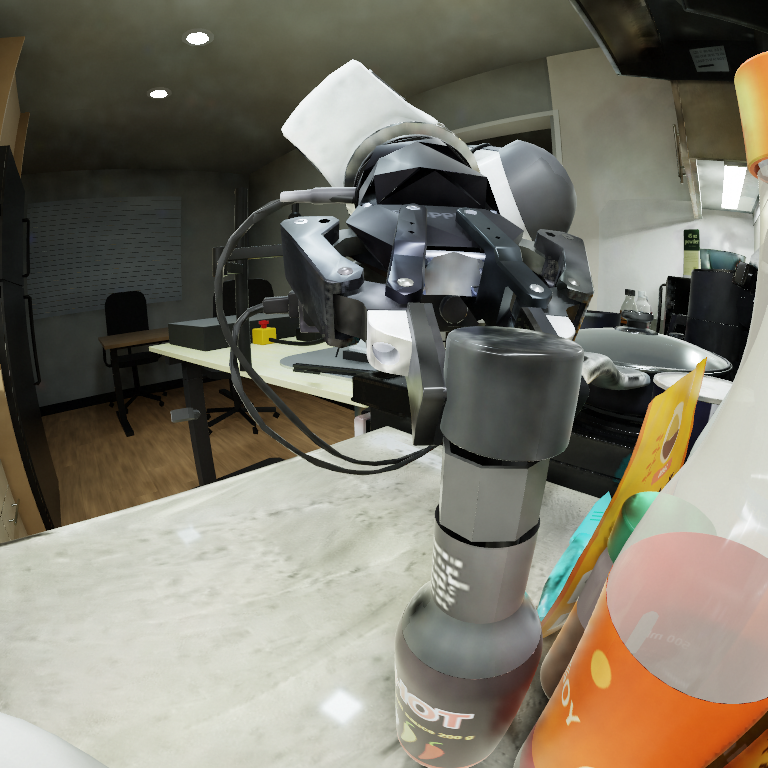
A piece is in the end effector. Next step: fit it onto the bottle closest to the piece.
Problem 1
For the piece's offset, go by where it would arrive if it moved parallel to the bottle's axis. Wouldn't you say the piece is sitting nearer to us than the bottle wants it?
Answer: No
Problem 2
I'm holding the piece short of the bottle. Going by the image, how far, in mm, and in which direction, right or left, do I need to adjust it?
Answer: 1.9 mm, left
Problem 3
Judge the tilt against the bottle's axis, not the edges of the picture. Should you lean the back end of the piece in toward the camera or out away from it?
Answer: away
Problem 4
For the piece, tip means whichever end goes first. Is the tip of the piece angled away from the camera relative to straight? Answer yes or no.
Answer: yes
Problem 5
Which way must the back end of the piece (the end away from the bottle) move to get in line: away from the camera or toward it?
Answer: Away from the camera
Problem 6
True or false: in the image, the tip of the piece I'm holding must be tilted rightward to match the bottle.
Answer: True
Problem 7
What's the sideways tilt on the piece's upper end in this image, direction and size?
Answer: Right, 3°
